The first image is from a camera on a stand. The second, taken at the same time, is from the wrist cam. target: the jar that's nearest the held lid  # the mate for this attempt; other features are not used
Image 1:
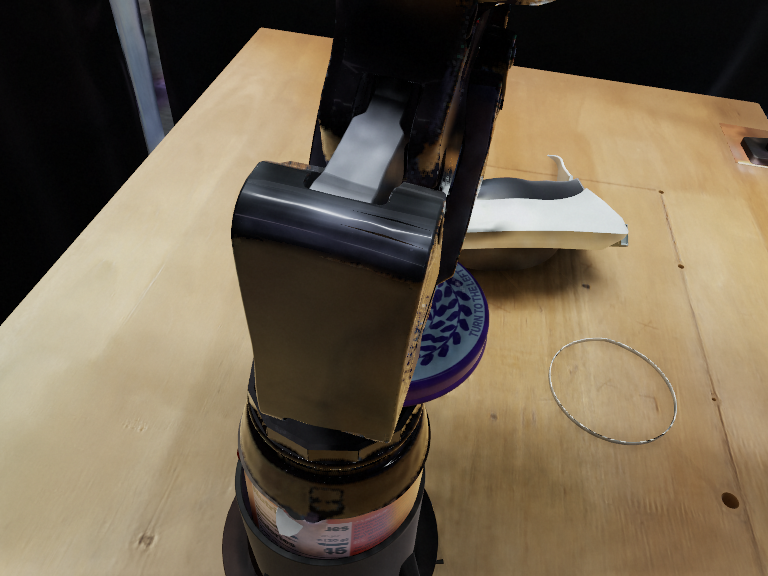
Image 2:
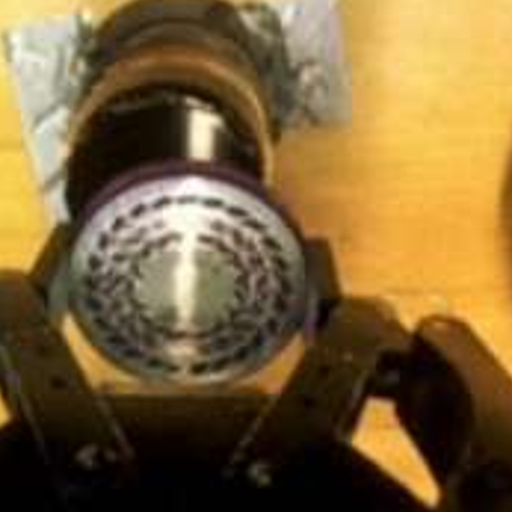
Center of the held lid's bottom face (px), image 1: (383, 321)
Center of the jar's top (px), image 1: (336, 372)
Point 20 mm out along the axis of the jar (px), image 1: (338, 334)
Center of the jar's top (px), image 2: (162, 200)
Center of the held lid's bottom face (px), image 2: (187, 275)
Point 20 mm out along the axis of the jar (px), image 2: (158, 228)
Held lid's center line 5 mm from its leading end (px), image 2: (187, 283)
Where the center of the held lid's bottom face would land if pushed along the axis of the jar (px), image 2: (189, 241)
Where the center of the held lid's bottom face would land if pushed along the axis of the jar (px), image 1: (379, 362)
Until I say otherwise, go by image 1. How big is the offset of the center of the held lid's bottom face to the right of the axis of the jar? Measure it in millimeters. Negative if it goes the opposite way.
+14.3
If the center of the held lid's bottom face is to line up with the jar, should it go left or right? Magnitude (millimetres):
Left, 14.3 mm
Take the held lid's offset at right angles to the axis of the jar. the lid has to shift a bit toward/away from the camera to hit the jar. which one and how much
toward, 5.5 mm
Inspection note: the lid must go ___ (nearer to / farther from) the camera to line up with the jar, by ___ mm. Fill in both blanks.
Nearer to, 5.5 mm
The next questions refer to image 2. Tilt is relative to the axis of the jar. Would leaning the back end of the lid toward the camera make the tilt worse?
Yes
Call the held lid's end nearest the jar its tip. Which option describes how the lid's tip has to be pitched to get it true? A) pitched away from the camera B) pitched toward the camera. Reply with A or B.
B
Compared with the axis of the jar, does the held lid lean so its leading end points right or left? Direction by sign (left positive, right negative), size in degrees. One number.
0
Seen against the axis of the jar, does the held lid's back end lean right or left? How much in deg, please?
0°
